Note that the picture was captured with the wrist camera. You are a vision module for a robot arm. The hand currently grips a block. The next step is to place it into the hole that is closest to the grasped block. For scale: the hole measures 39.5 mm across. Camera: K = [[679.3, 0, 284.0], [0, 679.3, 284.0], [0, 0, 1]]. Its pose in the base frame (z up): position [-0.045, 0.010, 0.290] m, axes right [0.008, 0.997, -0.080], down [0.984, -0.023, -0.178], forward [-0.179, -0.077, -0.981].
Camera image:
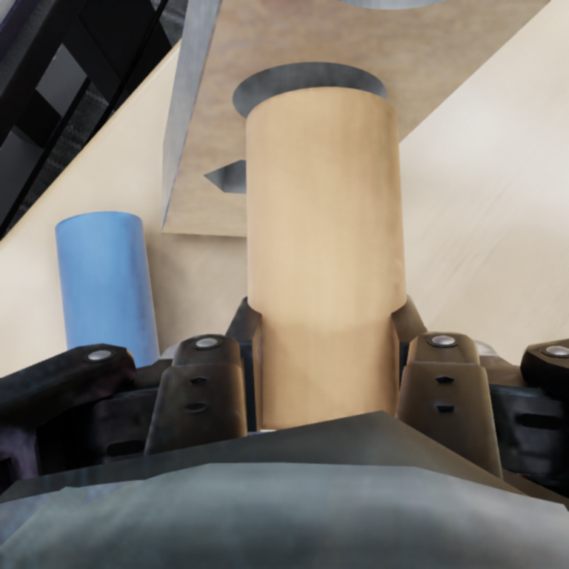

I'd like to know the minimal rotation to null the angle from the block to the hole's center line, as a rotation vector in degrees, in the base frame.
[0, 0, -1]
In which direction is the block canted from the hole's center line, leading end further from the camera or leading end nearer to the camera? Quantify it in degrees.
further, 0.1°
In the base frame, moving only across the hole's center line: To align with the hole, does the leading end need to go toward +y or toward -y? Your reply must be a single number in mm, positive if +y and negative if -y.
-2.9
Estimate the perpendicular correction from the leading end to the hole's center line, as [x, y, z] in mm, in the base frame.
[0.0, -2.9, 0.2]
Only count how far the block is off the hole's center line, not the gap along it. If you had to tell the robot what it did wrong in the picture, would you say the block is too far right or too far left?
I'd say it's too far right.
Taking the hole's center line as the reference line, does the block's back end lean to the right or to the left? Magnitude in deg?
right, 0.5°
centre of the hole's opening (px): (309, 100)
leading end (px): (321, 121)
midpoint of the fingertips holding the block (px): (327, 333)
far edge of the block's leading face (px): (321, 149)
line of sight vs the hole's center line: 64.6°
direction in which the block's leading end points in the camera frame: [-0.02, -0.98, 0.18]
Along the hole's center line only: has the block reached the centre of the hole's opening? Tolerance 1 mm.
no
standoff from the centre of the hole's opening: 5.5 mm
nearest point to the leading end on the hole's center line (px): (309, 121)
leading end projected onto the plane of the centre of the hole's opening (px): (320, 100)
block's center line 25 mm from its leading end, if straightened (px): (323, 217)
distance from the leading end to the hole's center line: 2.9 mm
